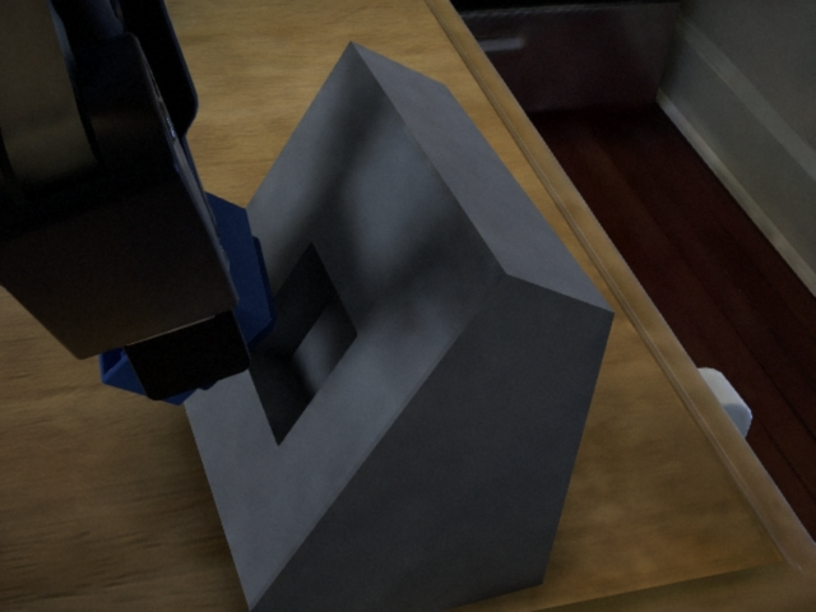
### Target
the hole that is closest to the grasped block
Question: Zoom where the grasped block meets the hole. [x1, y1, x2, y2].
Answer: [100, 120, 510, 530]
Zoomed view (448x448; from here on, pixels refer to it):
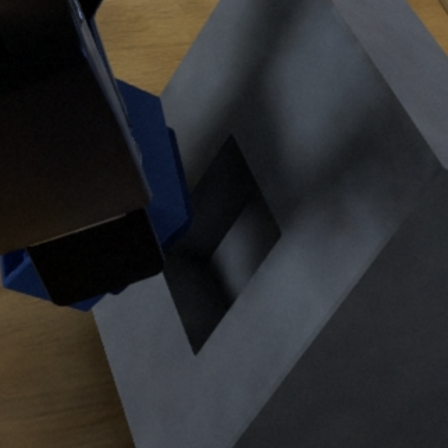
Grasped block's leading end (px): (143, 211)
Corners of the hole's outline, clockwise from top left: (231, 131), (282, 234), (195, 357), (153, 249)
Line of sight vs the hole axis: 58.3 degrees
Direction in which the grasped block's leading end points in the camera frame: [0.70, 0.29, 0.65]
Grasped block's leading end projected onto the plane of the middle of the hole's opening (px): (205, 228)
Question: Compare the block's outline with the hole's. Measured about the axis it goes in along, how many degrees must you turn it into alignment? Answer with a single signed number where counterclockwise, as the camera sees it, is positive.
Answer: +11.4 degrees
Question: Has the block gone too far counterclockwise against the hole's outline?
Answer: No
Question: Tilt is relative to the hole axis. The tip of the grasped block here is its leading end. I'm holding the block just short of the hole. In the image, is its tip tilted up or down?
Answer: Down
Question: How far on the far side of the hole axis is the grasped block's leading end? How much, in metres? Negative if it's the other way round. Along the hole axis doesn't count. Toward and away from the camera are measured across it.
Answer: 0.0044
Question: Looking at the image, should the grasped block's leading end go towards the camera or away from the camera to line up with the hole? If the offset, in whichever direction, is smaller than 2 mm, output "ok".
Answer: Towards
